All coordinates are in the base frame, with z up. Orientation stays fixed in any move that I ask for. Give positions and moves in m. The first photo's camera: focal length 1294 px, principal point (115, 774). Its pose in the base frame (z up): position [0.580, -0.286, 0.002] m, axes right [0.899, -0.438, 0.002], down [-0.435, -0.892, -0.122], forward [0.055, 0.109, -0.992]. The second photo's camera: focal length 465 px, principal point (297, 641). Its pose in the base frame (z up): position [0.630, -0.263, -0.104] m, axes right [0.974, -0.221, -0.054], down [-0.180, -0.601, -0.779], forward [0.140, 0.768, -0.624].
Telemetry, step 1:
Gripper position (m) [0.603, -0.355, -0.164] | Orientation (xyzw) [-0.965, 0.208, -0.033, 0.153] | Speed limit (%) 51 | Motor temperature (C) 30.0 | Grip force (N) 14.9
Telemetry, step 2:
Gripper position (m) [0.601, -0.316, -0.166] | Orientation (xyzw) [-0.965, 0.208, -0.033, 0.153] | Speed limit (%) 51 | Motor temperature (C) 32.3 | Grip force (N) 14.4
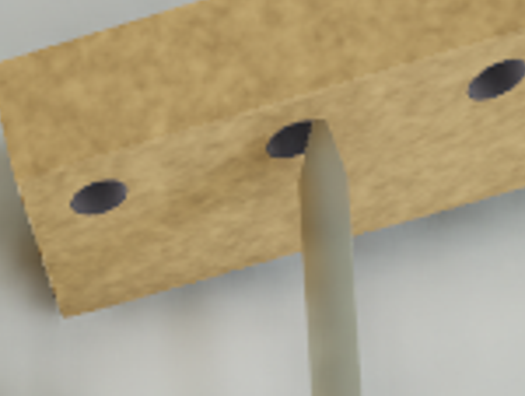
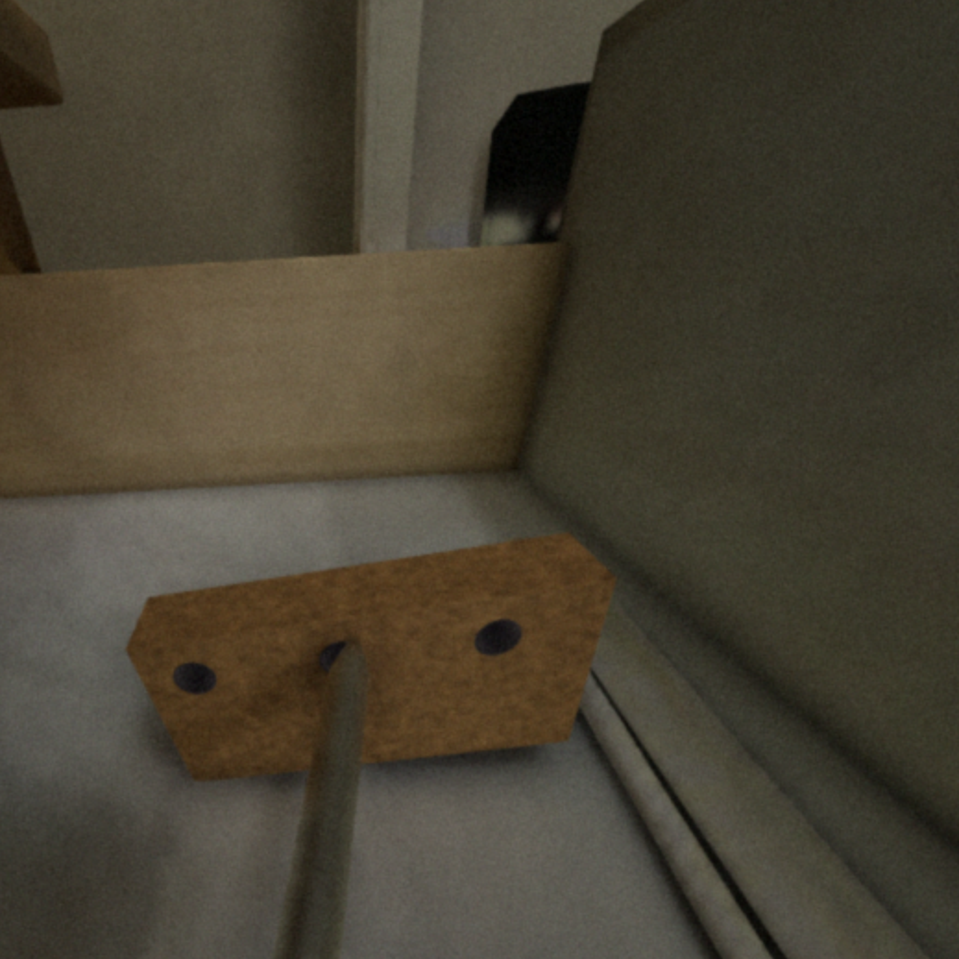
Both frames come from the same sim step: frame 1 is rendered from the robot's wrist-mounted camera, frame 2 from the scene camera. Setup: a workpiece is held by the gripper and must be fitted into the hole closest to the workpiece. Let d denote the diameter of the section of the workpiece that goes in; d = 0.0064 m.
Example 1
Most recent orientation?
[-0.965, 0.208, -0.033, 0.153]

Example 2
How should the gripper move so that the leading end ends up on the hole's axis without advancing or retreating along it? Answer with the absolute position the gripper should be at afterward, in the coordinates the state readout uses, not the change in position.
[0.599, -0.316, -0.171]

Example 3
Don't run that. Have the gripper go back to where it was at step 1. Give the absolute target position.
[0.603, -0.355, -0.164]
